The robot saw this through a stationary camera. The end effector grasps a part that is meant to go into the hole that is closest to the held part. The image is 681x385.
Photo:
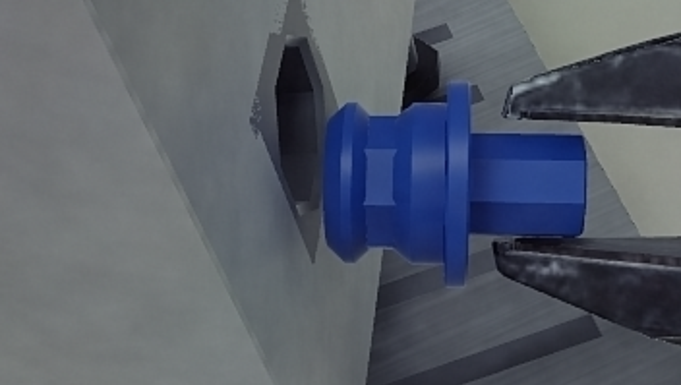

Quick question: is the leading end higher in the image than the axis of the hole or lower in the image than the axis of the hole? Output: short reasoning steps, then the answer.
Leading end at (329, 182), hole at (301, 123)
Gap along the axis ≈ 4.9 mm
Pushed straight in, it lands at (287, 184)
Its miss has a component of 60.2 px down in the image
Scale that way ≈ 8.67 px/mm
Offset = 60.2 / 8.67 = 6.9 mm
=> lower
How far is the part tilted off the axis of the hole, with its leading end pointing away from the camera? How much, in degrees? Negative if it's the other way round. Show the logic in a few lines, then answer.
If it were straight, the part would be seen about 75° from end-on
It's seen about 85° from end-on
Its back end leans 85 - 75 = 10° farther from the camera, so its leading end points closer to the camera
=> -10
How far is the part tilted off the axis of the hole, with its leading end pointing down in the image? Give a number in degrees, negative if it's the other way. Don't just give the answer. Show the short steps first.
Leading end at (329, 182)
20 mm back along its center line: (508, 185)
If it were straight, that would be at (507, 173)
The difference has a component of 13.3 px down in the image
At about 9.12 px/mm, that's 13.3 / 9.12 = 1.5 mm
Its back end leans asin(1.5 / 20) = 4° that way, so its leading end points up in the image
=> -4
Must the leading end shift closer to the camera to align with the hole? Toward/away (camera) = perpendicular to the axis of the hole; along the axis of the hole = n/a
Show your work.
Leading end at (329, 182), hole at (301, 123)
Gap along the axis ≈ 4.9 mm
Pushed straight in, it lands at (287, 184)
Its miss has a component of 17.2 px closer to the camera
Scale that way ≈ 2.44 px/mm
Offset = 17.2 / 2.44 = 7.0 mm
=> no
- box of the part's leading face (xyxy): [321, 105, 336, 258]
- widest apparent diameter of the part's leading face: 153 px
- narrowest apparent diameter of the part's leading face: 14 px
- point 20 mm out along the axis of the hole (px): (469, 112)
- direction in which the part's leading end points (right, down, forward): [-1.00, -0.02, 0.06]
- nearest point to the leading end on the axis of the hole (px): (341, 120)
